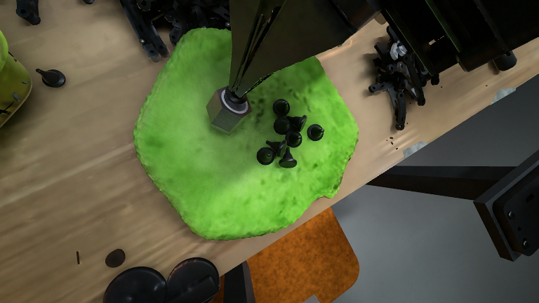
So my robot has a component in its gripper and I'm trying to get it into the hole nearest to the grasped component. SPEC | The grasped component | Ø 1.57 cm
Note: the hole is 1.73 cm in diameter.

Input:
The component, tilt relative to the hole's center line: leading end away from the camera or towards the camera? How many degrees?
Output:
away, 5°

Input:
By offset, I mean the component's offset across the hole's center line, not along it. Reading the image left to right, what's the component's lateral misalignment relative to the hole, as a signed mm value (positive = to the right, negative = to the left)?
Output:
-2 mm

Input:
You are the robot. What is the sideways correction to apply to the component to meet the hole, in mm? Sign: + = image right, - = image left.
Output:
+2 mm
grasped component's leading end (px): (235,96)
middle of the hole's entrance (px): (235,100)
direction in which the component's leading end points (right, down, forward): [-0.55, 0.39, 0.74]
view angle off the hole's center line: 50°
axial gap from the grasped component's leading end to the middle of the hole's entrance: 3 mm
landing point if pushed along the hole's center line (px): (233,98)
